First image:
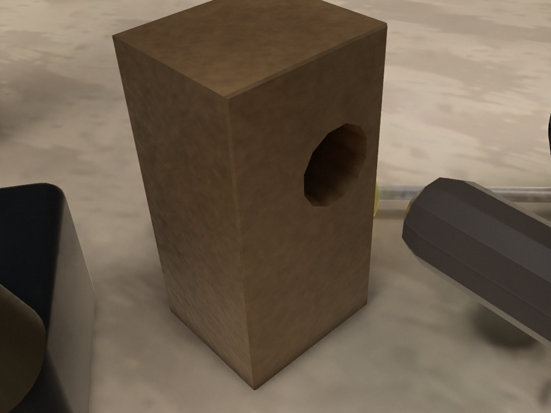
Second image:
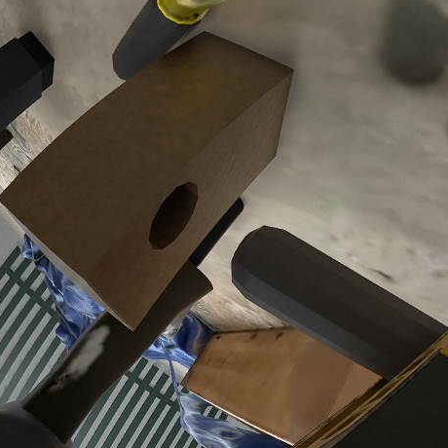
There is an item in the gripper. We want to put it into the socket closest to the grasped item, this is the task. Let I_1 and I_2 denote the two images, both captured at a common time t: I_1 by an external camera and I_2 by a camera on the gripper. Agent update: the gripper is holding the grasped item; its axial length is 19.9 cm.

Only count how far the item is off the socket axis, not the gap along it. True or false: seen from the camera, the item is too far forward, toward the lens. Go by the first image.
False
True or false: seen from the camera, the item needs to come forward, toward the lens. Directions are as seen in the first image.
True
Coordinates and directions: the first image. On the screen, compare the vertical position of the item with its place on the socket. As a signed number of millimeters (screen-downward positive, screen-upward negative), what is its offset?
-1.0 mm
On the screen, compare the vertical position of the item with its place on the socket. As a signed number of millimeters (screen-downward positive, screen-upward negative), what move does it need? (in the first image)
+1.0 mm
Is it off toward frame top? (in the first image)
Yes
